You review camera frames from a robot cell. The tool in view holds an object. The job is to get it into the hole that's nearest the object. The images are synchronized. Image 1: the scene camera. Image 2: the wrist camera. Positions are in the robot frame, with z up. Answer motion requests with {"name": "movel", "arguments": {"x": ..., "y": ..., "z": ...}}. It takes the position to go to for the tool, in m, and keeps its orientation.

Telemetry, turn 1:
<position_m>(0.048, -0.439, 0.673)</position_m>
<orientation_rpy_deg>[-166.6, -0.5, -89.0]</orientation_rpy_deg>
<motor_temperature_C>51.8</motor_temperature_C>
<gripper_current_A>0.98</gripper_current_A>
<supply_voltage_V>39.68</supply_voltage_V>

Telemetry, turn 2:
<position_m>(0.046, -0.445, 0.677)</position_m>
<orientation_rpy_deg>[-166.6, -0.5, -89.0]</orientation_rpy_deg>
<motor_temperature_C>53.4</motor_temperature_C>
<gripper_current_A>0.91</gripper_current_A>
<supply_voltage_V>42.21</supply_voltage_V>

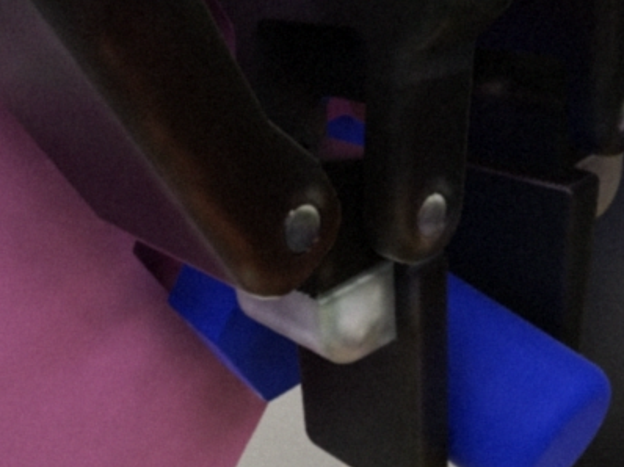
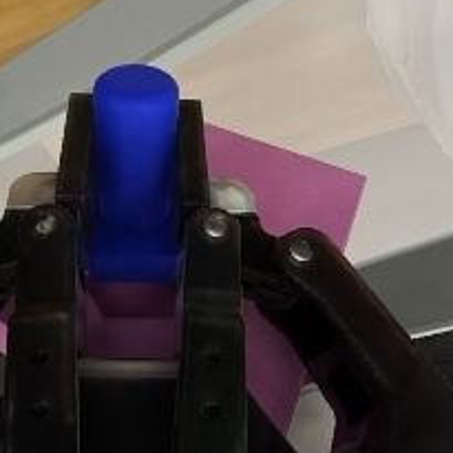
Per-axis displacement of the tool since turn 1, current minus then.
(-0.002, -0.006, 0.004)
